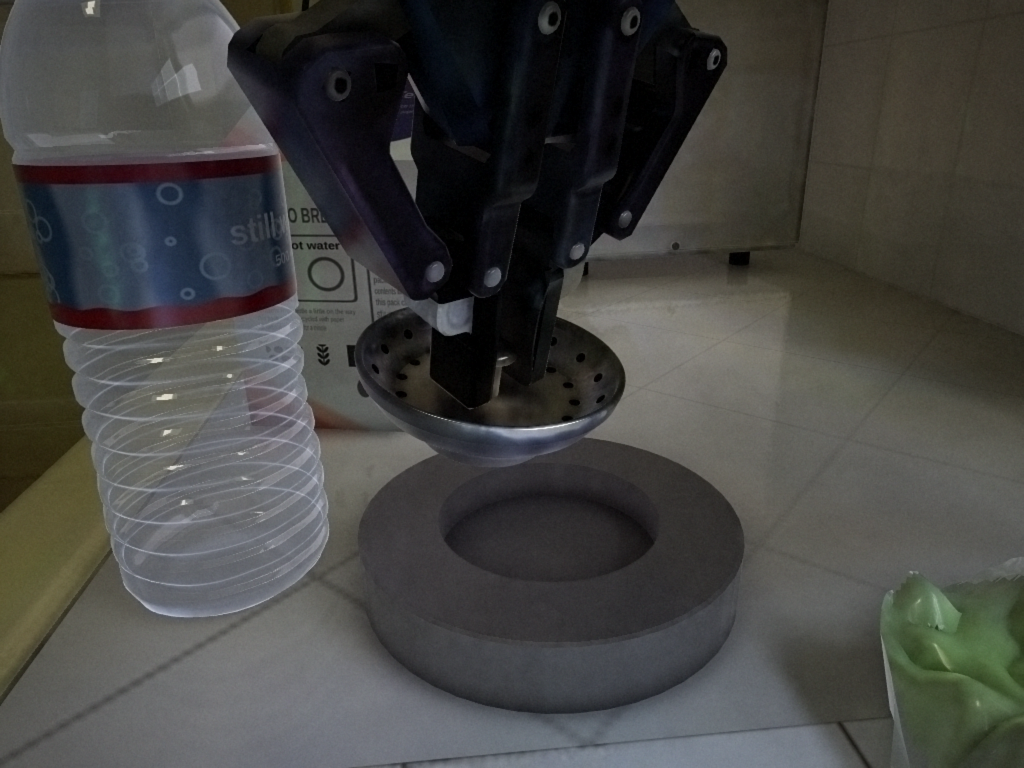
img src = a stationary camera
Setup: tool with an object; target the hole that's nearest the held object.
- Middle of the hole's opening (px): (548, 513)
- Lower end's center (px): (483, 429)
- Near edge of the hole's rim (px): (554, 581)
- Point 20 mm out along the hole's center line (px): (548, 459)
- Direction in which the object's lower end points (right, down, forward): [-0.12, 0.86, 0.49]
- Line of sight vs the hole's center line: 58.5°
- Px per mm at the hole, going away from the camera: 1.6
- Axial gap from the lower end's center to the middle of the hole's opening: 32.3 mm
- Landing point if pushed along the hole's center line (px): (486, 519)
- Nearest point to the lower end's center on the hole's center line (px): (548, 424)
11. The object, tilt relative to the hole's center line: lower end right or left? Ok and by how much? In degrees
Left, 8.1°
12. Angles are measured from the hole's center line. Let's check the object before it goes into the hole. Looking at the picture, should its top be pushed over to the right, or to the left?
Left
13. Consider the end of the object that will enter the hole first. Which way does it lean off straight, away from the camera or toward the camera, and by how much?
Away from the camera, 8.4°
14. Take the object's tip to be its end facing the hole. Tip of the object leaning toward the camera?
No
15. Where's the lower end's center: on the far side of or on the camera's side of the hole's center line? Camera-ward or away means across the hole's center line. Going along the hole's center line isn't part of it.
Camera's side
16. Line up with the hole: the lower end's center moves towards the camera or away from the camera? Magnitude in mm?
Away, 3.0 mm
